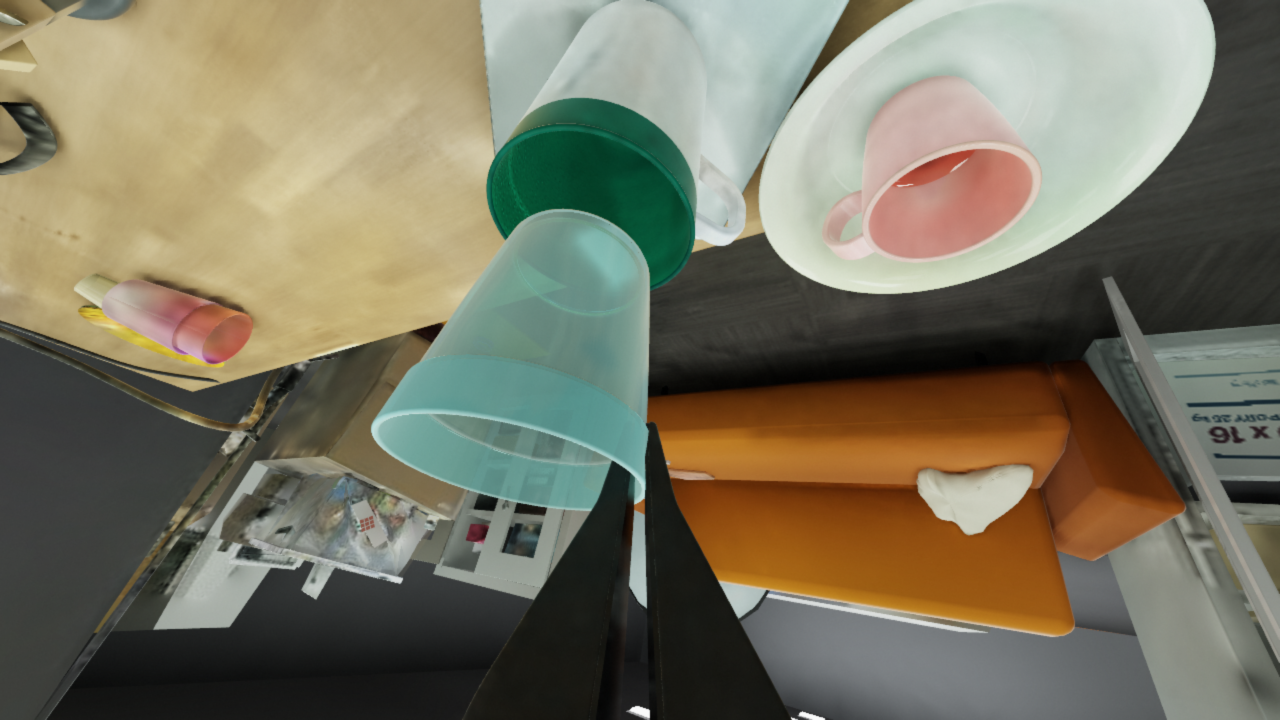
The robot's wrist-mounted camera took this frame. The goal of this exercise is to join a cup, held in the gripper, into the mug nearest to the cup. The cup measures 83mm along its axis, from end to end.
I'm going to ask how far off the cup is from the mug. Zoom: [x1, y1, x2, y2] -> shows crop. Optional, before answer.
[280, 0, 940, 660]
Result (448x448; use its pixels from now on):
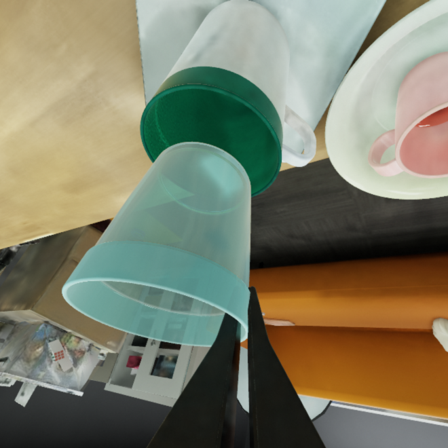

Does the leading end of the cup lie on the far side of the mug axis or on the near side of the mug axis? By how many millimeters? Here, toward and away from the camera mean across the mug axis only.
Far side, 18.0 mm

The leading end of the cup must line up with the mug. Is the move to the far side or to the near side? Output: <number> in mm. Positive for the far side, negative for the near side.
-18.0

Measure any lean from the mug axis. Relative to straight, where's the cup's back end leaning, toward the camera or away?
It's leaning toward the camera.
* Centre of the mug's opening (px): (210, 155)
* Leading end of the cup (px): (203, 181)
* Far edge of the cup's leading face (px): (194, 209)
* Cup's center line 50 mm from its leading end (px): (180, 254)
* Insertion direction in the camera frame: [0.17, -0.86, 0.49]
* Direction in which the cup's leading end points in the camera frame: [0.14, -0.82, 0.55]
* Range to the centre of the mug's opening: 15.5 cm
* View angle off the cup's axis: 46°
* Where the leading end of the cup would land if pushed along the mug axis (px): (205, 177)
